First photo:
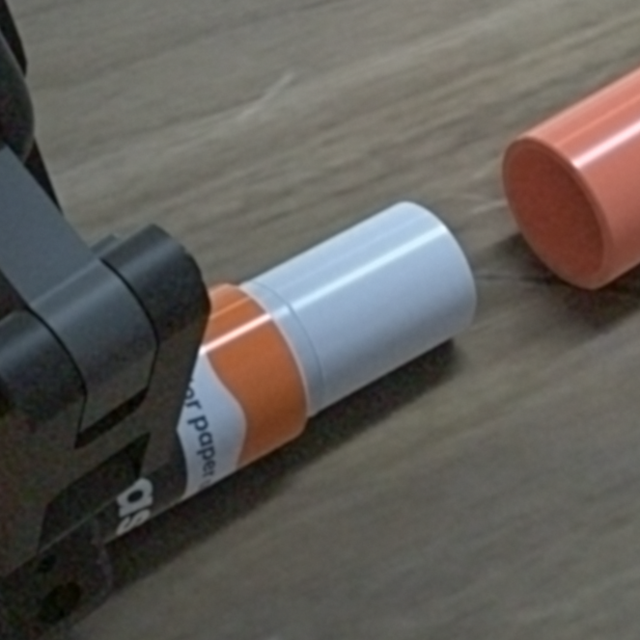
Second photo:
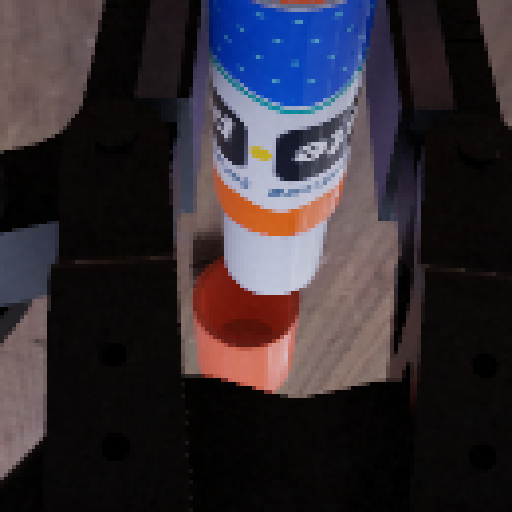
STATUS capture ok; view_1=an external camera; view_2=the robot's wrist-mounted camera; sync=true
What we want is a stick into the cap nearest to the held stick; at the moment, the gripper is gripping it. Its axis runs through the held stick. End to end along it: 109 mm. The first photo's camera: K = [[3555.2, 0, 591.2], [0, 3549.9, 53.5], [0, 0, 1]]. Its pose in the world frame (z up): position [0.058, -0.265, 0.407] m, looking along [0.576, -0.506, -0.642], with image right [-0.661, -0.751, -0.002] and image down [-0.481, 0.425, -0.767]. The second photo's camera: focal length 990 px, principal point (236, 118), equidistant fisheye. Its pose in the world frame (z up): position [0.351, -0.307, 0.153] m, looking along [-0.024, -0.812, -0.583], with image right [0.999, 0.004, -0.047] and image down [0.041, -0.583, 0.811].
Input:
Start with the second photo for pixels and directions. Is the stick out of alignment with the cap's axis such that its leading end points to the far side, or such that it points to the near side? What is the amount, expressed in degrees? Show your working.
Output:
Leading end at (272, 251)
50 mm back along its center line: (282, 127)
If it were straight, that would be at (282, 113)
The difference has a component of 13.2 px to the near side
At about 4.76 px/mm, that's 13.2 / 4.76 = 2.8 mm
Its rear end leans asin(2.8 / 50) = 3° that way, so its leading end points to the far side
Answer: far side, 3 degrees

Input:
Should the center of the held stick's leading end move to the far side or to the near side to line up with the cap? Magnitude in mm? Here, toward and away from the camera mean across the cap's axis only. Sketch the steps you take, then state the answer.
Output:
The second photo: leading end at (272, 251), cap at (246, 298)
The first photo: leading end at (431, 266), cap at (555, 213)
Let g be the gap along the axis, d the offset away from the second photo's camera, and s the offset to the right in the second photo
s ≈ 5.2 mm
In the second photo it looks 10.2 mm out along the axis: 0.43 g + 0.9 d - 0.02 s = 10.2
In the first photo it looks 19.4 mm out along the axis: 0.88 g + 0.37 d + 0.3 s = 19.4
Solving: g = 19.3 mm, d = 2.2 mm
Answer: near side, 2.2 mm
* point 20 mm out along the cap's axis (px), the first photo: (450, 276)
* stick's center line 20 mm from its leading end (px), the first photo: (322, 325)
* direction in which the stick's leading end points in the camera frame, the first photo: [0.75, -0.38, 0.54]
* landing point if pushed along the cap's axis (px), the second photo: (269, 291)
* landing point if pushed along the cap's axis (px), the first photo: (532, 206)
